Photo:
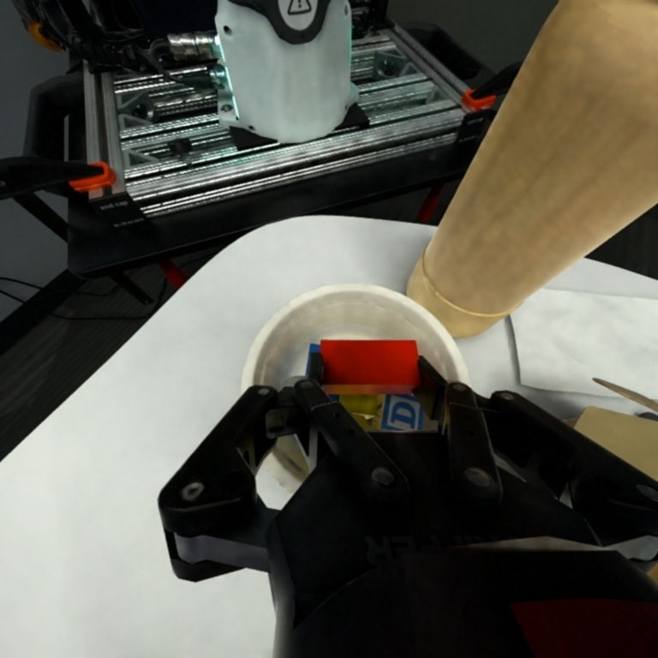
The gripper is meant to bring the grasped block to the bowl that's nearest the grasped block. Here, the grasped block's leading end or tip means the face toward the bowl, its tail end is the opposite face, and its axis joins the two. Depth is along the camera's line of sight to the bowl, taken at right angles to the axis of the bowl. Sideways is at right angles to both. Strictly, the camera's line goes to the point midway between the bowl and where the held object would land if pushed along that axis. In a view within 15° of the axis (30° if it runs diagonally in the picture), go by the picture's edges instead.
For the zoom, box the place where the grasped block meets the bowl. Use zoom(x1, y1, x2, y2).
zoom(170, 270, 520, 620)
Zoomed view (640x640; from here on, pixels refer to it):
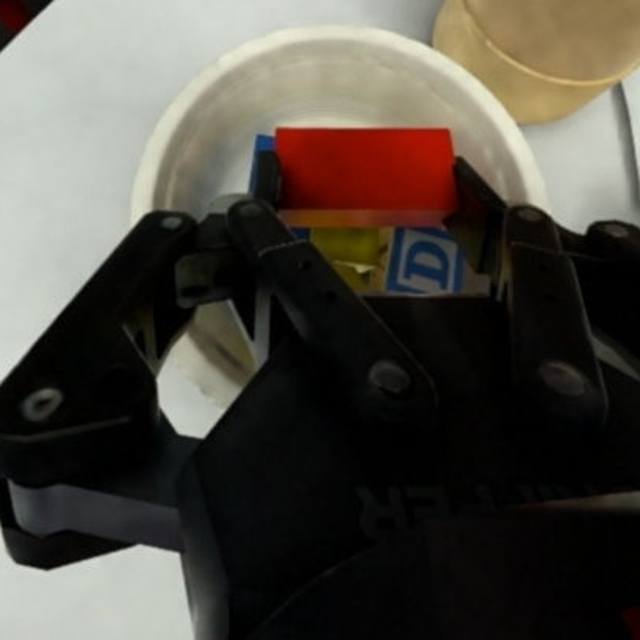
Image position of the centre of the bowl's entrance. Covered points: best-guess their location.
(342, 198)
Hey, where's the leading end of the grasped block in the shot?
(354, 190)
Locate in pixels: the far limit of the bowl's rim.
(416, 57)
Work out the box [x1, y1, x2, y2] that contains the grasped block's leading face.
[274, 154, 437, 227]
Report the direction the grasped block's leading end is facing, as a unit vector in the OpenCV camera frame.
[-0.04, 0.44, 0.90]
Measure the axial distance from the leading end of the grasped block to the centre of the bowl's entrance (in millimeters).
1.0
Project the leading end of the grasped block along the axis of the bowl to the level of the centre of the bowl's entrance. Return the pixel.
(353, 190)
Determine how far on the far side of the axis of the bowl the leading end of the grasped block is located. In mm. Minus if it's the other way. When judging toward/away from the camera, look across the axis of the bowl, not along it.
+4.9
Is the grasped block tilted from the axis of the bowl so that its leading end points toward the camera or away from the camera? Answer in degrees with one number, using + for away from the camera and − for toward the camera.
-2.1
